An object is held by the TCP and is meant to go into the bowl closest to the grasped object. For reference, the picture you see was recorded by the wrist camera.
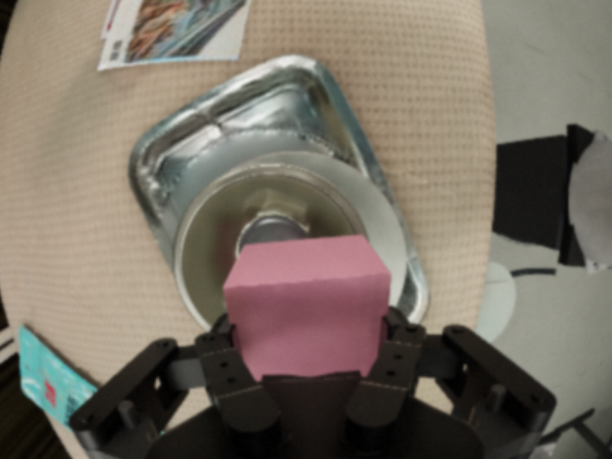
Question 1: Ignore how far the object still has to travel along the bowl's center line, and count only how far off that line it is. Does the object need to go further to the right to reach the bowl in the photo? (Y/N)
N

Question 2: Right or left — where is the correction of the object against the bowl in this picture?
Left

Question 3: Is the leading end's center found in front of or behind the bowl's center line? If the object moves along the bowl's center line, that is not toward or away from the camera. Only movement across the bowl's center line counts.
Behind

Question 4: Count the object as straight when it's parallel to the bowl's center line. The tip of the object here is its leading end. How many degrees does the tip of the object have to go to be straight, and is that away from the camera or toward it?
8°, away from the camera

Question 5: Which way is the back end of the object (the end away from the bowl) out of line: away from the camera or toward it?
Away from the camera
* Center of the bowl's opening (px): [268, 268]
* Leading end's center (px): [306, 292]
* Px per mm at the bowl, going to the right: 1.5
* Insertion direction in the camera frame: [-0.01, -0.23, 0.97]

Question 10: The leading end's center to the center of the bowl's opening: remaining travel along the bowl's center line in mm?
Unclear from this far: roughly 6 to 26 mm. A closer look would help.
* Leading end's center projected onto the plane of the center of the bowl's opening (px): [305, 286]
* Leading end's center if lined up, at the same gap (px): [267, 273]
